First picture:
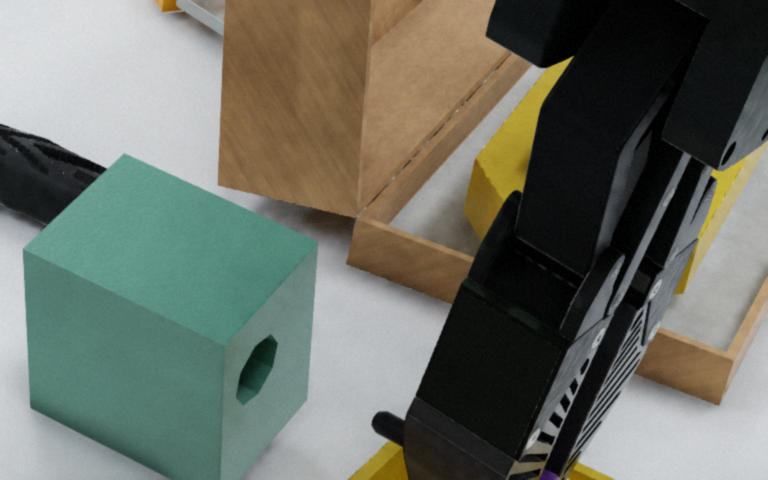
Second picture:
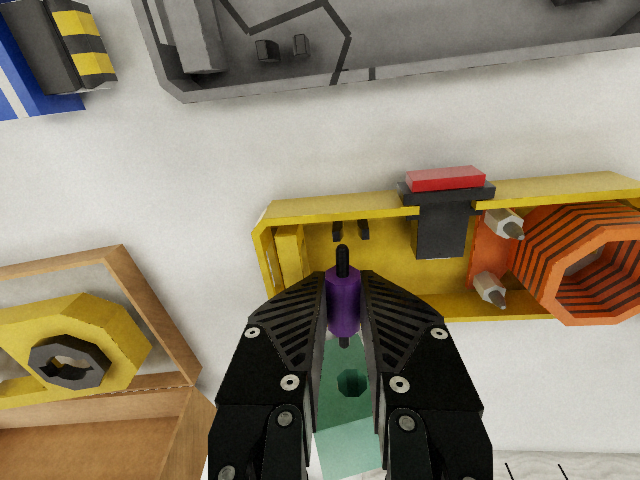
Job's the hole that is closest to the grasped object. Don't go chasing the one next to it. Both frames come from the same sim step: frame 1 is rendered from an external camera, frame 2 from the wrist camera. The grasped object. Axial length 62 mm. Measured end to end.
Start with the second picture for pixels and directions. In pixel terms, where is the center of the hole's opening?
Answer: (351, 382)

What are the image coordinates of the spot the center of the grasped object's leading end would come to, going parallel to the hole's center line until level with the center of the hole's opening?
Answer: (347, 383)

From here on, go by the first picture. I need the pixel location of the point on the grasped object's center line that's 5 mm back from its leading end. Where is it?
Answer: (392, 428)

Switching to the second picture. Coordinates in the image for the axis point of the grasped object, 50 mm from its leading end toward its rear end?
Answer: (342, 268)

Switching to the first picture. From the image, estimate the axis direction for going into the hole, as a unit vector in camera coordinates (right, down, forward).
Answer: [-0.86, -0.39, 0.32]

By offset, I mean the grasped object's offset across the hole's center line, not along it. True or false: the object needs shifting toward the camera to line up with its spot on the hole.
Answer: True

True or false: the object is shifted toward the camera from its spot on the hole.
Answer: False

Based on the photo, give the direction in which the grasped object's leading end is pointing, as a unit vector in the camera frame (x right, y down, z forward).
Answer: [-0.83, -0.42, 0.36]

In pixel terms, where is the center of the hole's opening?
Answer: (256, 369)

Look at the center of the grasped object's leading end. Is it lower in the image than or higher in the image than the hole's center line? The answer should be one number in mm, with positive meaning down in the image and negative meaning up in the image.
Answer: -1.8

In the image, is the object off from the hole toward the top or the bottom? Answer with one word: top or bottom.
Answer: top

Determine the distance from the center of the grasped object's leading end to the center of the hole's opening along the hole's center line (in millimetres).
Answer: 32.1 mm

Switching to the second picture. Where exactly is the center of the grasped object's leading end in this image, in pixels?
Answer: (344, 345)

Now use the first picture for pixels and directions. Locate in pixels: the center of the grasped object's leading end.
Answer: (375, 418)

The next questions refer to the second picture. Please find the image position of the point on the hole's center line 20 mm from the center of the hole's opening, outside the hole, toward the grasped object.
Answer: (349, 360)

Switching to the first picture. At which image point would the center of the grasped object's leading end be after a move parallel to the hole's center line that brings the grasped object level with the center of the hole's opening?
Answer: (262, 364)

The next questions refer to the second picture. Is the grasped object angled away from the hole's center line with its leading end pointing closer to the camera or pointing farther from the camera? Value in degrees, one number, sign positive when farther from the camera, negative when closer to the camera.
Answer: -1
